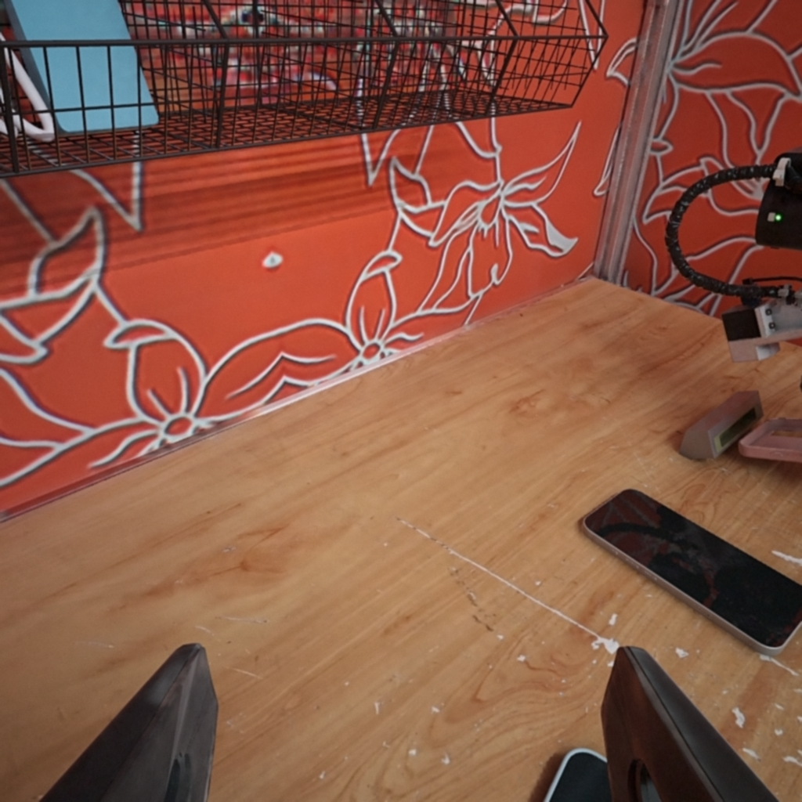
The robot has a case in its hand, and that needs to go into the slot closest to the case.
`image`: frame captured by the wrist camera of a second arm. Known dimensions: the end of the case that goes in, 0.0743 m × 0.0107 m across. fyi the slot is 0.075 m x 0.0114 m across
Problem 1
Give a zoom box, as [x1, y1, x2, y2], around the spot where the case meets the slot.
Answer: [680, 370, 800, 490]
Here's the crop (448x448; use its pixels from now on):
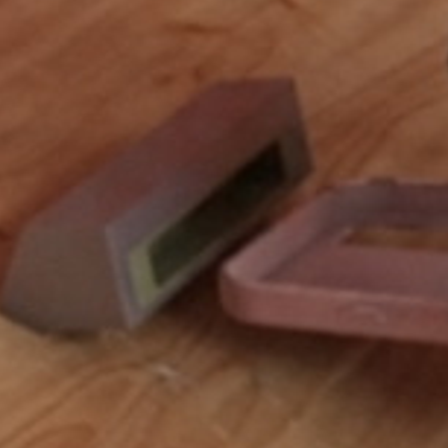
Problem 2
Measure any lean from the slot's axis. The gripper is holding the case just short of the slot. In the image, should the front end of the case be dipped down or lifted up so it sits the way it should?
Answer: down
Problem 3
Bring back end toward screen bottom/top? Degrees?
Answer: Toward screen top, 5.5°
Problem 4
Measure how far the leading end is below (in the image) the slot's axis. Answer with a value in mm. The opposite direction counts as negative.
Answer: 8
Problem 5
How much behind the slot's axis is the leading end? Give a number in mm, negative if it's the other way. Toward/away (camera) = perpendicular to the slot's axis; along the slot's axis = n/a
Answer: 5
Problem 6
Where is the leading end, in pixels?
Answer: (271, 244)
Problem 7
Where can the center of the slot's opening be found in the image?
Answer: (219, 211)
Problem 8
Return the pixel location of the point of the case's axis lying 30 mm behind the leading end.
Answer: (407, 255)
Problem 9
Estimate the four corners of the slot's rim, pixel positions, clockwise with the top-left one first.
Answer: (146, 245), (278, 137), (287, 179), (156, 290)
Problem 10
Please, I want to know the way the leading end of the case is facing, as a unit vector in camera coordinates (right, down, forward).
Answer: [-0.61, -0.04, 0.79]
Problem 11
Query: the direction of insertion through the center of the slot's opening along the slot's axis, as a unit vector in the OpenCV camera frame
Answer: [-0.60, 0.05, 0.80]
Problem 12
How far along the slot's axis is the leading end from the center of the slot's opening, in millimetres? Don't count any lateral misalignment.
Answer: 9 mm
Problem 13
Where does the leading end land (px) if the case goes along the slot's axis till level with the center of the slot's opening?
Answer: (231, 245)
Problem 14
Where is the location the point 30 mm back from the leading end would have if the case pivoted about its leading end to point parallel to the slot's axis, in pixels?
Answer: (407, 243)
